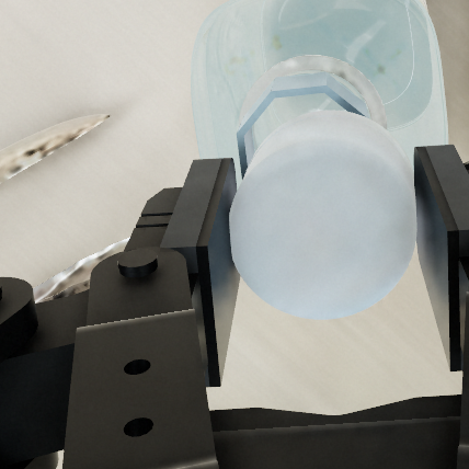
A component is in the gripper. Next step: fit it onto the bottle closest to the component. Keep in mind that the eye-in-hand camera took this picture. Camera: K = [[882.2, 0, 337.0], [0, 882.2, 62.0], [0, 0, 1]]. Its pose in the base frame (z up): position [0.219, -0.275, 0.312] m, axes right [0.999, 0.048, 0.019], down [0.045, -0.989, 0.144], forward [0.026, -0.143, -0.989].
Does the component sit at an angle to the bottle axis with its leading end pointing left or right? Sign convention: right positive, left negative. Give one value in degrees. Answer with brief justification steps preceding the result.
Leading end at [330, 193]
20 mm back along its center line: [332, 233]
If it were straight, that would be at [331, 228]
The difference has a component of 1.4 px right
At about 6.09 px/mm, that's 1.4 / 6.09 = 0.2 mm
Its tail end leans asin(0.2 / 20) = 1° that way, so its leading end points left
=> -1
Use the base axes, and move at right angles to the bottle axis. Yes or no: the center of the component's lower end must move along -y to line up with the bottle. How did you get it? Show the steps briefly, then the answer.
Move right ≈ -4.5 mm, along [1.00, 0.04, 0.00]
Move to the far side ≈ -6.1 mm, along [0.04, -1.00, 0.00]
y: -4.5 × 0.04 + -6.1 × -1.0 = 5.9 mm
=> no
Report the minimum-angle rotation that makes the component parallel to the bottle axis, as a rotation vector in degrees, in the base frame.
[-2, -1, 0]
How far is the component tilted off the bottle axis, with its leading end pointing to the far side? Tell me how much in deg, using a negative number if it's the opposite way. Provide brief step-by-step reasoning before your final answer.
If it were straight, the component would be seen about 17° from end-on
It's seen about 19° from end-on
Its tail end leans 19 - 17 = 2° to the far side, so its leading end points to the near side
=> -2
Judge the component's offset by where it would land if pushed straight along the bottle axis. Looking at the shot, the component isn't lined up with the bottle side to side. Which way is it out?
Right
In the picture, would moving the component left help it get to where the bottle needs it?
Yes
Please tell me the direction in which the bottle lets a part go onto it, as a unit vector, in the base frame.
[0.00, 0.00, -1.00]
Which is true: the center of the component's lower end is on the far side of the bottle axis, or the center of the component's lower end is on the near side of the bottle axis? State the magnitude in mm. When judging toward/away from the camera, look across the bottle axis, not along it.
far side, 6.1 mm
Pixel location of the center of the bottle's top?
[306, 153]
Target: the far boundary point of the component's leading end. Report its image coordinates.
[329, 273]
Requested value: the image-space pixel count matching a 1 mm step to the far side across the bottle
5.1
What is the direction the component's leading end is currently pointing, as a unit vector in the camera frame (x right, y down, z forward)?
[-0.03, -0.18, 0.98]
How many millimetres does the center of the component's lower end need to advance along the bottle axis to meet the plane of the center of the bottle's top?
Unclear from nearly end-on: about 0 to 17 mm. A look from the side would help.
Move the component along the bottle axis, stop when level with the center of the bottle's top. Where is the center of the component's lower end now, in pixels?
[329, 184]
